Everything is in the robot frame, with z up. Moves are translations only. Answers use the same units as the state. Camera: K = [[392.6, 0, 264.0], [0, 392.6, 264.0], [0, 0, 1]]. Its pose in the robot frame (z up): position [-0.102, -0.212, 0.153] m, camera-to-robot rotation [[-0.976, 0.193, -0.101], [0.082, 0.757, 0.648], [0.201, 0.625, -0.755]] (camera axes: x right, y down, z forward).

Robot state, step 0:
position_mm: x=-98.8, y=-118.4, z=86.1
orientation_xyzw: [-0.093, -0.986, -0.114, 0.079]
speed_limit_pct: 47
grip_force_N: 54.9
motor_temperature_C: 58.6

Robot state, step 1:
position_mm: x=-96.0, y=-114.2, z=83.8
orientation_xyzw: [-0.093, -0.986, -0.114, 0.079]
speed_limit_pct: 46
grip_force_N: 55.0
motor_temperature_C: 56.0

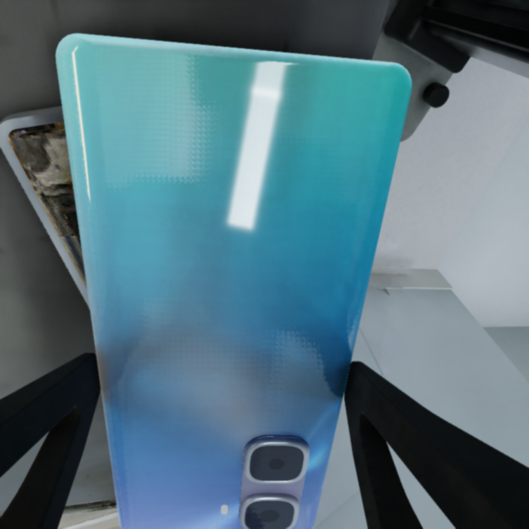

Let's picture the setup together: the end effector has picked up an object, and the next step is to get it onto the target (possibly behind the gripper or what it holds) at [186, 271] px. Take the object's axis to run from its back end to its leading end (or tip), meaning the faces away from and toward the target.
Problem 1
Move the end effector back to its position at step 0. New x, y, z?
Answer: x=-98.8, y=-118.4, z=86.1
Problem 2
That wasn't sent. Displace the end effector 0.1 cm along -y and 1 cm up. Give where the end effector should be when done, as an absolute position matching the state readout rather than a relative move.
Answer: x=-96.0, y=-115.2, z=93.8
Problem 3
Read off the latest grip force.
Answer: 55.0 N
